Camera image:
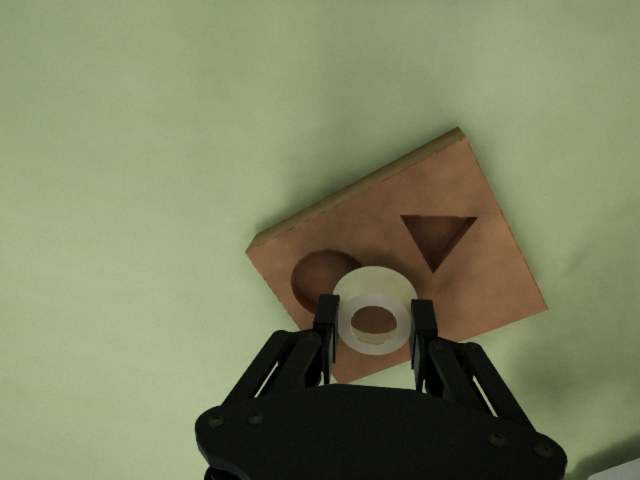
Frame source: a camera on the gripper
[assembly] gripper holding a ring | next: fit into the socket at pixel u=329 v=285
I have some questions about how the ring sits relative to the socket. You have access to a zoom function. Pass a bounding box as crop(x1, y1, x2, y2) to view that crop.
crop(160, 120, 490, 450)
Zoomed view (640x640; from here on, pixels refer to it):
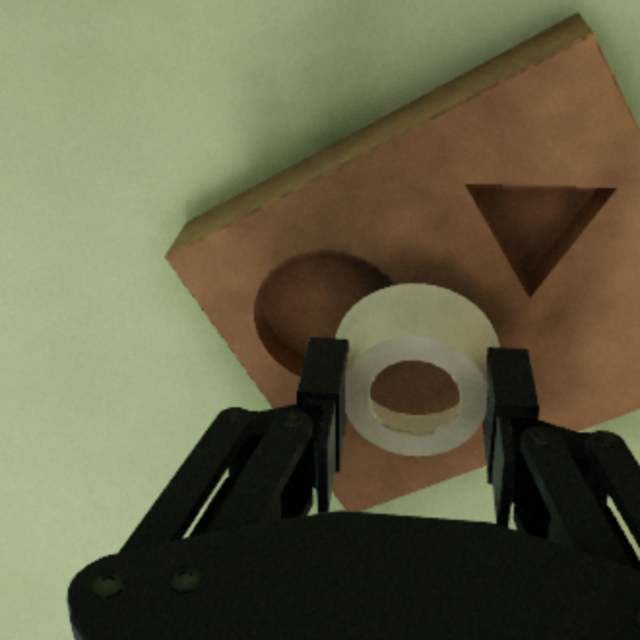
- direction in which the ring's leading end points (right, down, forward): [0.13, -0.43, 0.90]
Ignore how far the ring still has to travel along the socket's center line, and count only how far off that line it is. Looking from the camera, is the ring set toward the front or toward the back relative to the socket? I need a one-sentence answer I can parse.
It is set toward the front.
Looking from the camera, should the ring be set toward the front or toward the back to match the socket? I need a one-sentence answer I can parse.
It should be set toward the back.
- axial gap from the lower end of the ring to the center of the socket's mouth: 19.7 mm
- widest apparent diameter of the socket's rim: 154 px
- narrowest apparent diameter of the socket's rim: 131 px
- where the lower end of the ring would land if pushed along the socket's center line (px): [417, 309]
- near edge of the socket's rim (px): [337, 251]
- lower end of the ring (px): [415, 355]
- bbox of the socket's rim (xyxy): [254, 250, 406, 384]
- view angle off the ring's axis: 33 degrees
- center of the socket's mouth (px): [329, 320]
